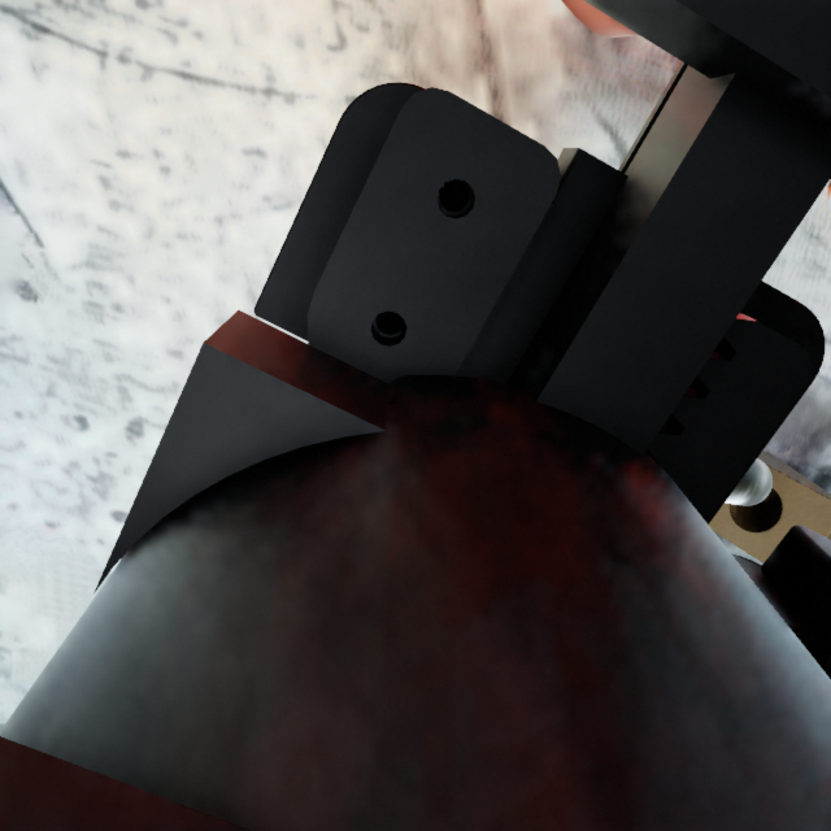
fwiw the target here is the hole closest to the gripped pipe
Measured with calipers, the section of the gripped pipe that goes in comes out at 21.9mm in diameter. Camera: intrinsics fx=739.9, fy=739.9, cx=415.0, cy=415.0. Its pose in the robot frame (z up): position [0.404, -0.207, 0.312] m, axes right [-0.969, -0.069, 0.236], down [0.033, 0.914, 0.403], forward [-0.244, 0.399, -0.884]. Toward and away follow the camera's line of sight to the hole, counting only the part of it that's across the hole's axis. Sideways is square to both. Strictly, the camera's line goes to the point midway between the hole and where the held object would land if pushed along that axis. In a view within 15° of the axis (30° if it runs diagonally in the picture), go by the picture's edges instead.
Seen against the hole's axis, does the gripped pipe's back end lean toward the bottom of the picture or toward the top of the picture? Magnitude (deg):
down, 4°
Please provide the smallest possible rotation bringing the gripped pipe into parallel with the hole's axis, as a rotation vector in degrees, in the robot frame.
[4, 5, -3]
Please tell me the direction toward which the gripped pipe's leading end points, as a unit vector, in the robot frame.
[-0.80, 0.39, -0.46]
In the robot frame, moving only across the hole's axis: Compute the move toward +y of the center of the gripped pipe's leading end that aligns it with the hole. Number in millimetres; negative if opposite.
7.8
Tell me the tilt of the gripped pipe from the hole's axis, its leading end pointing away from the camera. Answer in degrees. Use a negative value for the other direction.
5
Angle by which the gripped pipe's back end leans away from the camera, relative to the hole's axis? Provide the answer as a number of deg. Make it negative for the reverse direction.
-5
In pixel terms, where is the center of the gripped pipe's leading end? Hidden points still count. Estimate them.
x=746, y=480
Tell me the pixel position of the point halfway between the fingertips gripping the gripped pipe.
x=413, y=377
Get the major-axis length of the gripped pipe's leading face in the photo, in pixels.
53 px
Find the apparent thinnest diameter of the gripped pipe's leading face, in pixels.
50 px
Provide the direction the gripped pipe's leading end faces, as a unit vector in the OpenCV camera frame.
[0.64, 0.14, 0.76]
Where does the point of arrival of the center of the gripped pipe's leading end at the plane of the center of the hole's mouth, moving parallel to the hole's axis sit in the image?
x=763, y=489
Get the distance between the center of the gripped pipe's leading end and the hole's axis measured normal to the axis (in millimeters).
8.7 mm
